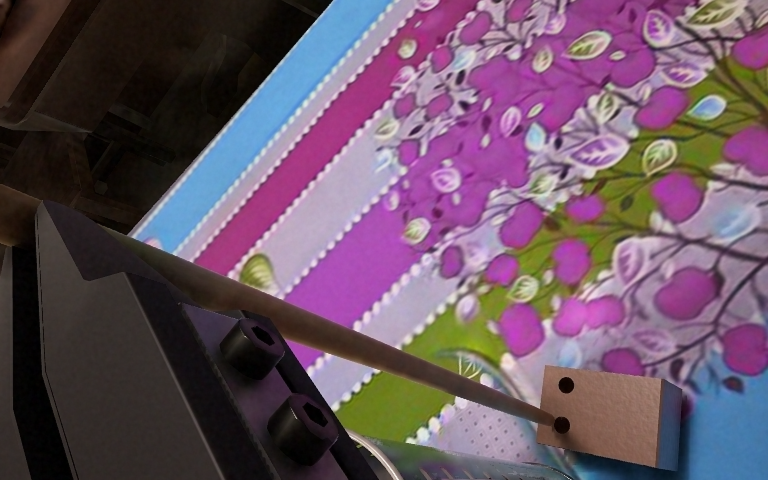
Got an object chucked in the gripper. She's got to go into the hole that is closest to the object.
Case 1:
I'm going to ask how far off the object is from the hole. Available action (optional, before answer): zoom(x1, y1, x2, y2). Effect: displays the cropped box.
zoom(490, 370, 590, 470)
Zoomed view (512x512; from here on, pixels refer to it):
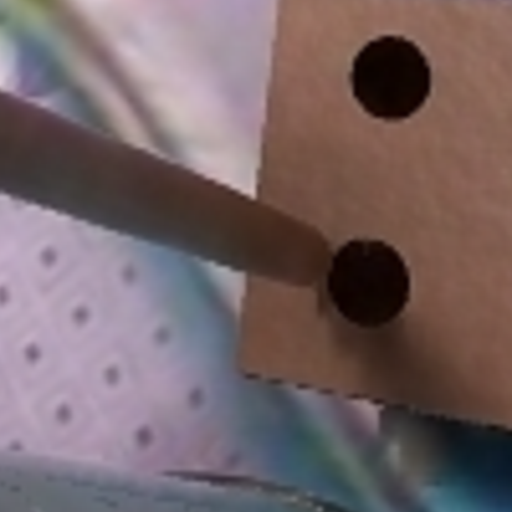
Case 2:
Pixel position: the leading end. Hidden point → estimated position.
(312, 259)
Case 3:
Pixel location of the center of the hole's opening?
(368, 281)
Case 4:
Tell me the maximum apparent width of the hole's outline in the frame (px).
90 px
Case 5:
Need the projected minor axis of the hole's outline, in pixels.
82 px
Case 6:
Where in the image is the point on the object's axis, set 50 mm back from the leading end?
(67, 167)
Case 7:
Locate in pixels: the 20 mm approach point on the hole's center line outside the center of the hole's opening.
(262, 256)
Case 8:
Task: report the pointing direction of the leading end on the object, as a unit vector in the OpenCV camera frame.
[0.54, 0.35, 0.77]
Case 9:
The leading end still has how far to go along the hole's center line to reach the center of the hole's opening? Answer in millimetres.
3.6 mm
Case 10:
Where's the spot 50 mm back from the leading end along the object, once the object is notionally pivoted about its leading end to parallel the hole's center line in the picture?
(11, 184)
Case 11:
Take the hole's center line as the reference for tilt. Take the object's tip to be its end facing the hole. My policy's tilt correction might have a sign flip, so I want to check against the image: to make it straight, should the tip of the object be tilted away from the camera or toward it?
The tip should be tilted toward the camera.
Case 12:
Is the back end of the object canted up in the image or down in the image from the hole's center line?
up
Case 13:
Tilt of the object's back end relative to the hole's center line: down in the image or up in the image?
up
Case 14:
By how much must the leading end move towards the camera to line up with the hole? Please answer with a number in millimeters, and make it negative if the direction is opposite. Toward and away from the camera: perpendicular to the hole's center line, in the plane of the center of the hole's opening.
3.3
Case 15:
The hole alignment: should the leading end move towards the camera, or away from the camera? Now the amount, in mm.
towards, 3.3 mm
